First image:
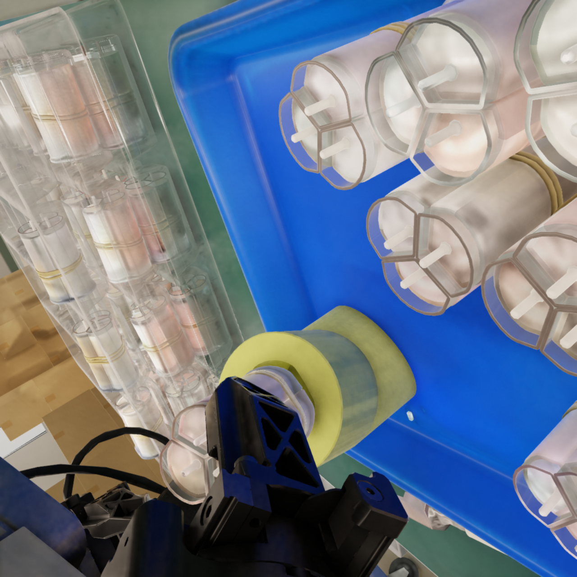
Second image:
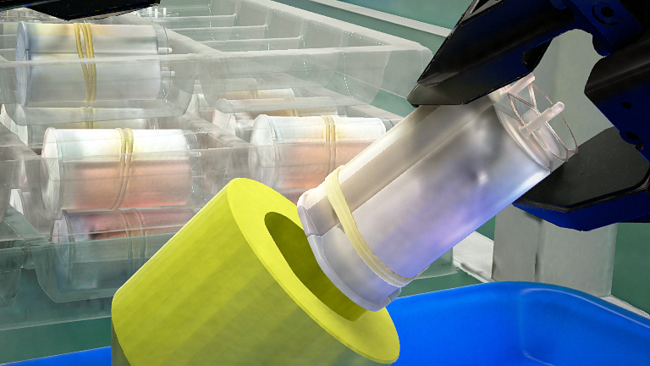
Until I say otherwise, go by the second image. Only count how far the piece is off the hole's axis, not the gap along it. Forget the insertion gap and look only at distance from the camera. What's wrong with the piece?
Too close to the camera.
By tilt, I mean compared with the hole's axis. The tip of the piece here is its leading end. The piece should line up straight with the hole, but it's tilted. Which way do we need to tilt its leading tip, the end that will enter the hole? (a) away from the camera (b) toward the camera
b
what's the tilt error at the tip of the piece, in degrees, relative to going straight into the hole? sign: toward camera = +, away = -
-10°
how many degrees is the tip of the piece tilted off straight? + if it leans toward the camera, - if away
-10°
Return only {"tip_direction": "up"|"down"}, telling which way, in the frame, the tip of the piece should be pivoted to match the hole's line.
{"tip_direction": "down"}
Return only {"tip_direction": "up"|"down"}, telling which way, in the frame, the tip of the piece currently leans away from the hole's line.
{"tip_direction": "up"}
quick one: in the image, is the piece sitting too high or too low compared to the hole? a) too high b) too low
b
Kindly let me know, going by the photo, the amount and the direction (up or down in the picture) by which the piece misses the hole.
Down, 2.6 mm
